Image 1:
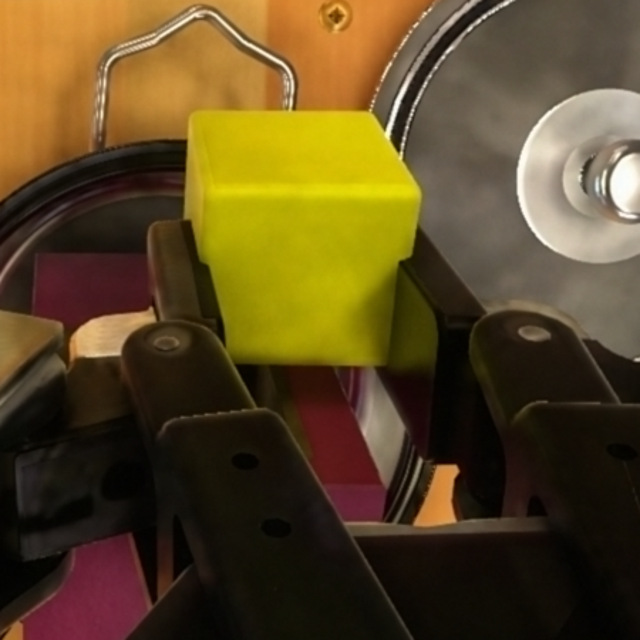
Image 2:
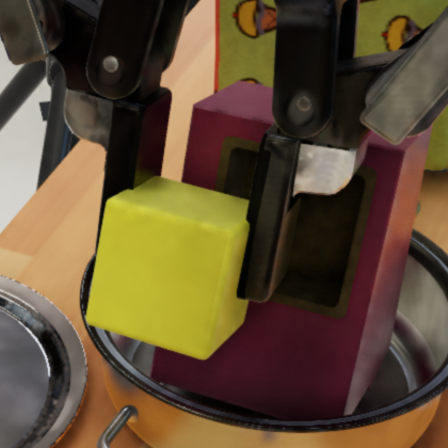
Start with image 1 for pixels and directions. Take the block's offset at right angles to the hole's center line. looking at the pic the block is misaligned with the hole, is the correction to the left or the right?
to the left
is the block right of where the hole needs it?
yes
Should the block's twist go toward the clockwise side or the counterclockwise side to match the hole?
counterclockwise
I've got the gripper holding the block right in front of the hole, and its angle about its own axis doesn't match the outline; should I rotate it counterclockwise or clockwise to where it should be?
Rotate it 2° counterclockwise.
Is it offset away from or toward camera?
Away
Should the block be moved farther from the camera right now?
No
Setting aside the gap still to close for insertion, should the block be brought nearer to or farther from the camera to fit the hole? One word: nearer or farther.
nearer
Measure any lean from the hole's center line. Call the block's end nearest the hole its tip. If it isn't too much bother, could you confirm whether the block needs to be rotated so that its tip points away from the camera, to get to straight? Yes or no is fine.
No
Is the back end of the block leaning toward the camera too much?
Yes
